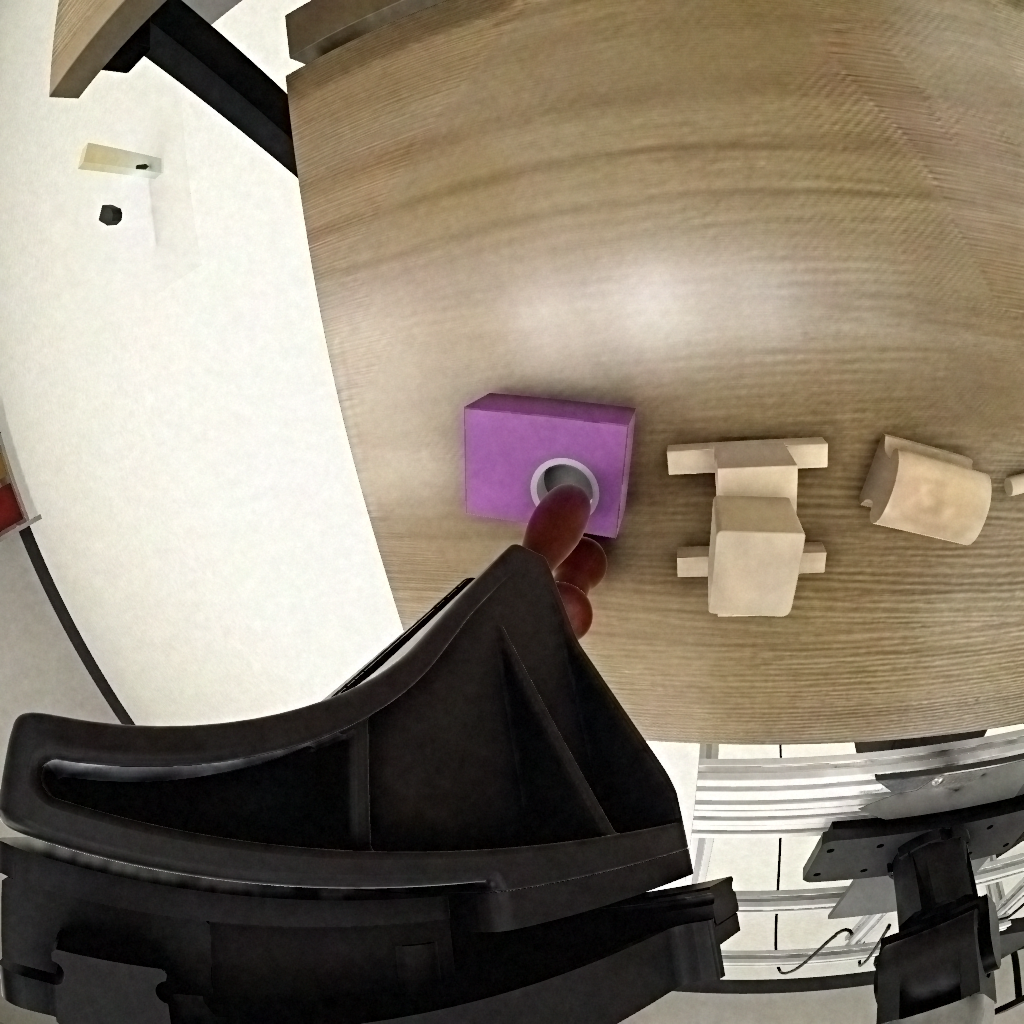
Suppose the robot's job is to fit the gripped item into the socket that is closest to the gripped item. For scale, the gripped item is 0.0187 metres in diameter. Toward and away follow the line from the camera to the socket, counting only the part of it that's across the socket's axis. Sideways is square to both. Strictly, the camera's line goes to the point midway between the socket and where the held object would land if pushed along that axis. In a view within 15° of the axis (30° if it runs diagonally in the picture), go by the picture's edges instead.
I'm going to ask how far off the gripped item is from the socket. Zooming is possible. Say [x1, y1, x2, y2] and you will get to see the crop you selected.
[500, 460, 660, 620]
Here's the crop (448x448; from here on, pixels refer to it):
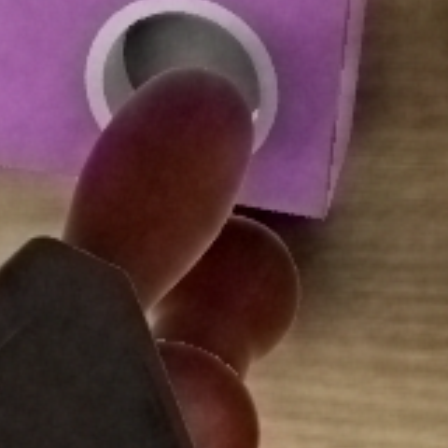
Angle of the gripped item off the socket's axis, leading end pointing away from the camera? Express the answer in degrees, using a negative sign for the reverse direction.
0
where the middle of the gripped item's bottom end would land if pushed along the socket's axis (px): (208, 97)
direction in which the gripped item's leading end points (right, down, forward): [0.32, -0.41, 0.85]
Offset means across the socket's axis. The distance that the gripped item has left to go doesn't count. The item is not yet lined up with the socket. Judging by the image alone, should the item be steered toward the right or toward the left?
Toward the left
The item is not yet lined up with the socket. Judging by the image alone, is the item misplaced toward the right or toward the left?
Toward the right
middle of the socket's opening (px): (180, 88)
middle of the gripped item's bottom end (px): (194, 121)
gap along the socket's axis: 9 mm
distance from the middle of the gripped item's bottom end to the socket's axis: 4 mm
